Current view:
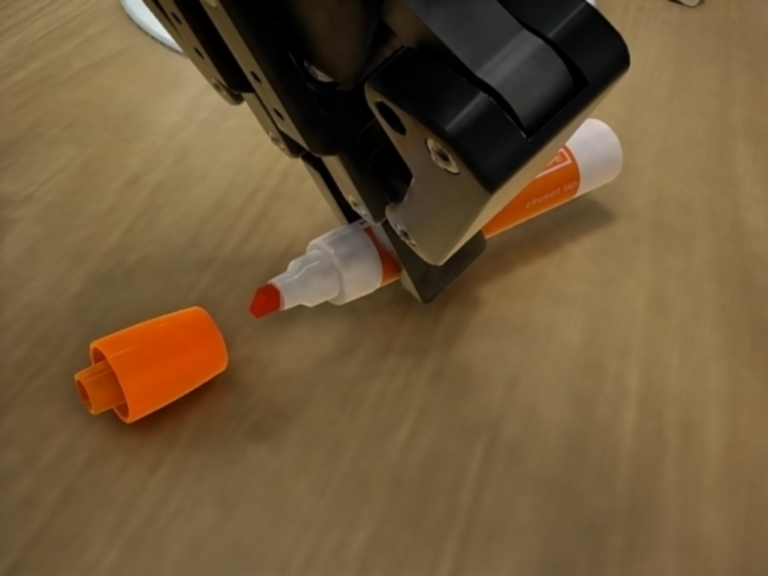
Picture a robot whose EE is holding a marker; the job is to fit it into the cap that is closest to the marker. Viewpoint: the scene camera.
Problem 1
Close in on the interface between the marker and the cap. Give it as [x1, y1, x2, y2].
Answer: [150, 230, 410, 490]
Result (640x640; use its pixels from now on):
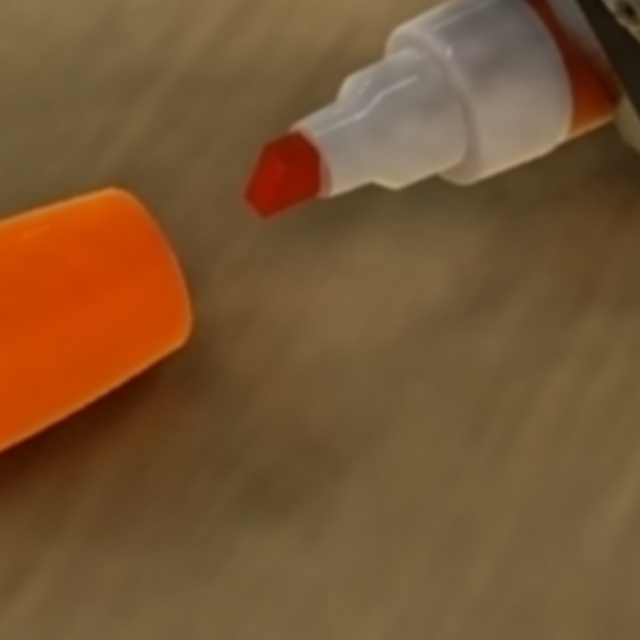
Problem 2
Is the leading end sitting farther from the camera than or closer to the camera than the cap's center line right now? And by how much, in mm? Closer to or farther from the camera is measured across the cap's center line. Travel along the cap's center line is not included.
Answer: Closer, 2.4 mm
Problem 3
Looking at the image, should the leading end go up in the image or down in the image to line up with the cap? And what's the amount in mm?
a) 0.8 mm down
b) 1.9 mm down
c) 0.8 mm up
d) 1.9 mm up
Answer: b
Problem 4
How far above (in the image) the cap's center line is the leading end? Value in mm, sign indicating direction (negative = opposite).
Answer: 1.9
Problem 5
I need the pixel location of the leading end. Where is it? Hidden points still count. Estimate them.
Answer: (252, 195)
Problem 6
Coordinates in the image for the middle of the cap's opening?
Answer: (147, 266)
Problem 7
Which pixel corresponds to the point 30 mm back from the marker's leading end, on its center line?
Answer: (524, 72)
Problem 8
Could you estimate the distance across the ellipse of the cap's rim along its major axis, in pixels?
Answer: 147 px
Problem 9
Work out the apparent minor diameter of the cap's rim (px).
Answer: 47 px
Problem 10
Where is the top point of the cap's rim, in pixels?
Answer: (117, 198)
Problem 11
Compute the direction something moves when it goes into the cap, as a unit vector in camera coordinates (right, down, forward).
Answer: [-0.79, 0.37, -0.49]
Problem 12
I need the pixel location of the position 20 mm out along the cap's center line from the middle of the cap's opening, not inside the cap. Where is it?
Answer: (340, 179)
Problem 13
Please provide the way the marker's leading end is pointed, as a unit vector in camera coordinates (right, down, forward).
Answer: [-0.79, 0.38, -0.48]
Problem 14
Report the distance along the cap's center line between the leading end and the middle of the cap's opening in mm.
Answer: 10.6 mm
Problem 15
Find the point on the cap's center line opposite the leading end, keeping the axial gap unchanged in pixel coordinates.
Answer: (252, 218)
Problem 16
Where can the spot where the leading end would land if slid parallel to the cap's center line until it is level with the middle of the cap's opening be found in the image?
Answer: (147, 242)
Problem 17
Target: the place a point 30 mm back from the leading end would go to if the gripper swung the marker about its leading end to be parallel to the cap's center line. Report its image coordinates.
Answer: (523, 75)
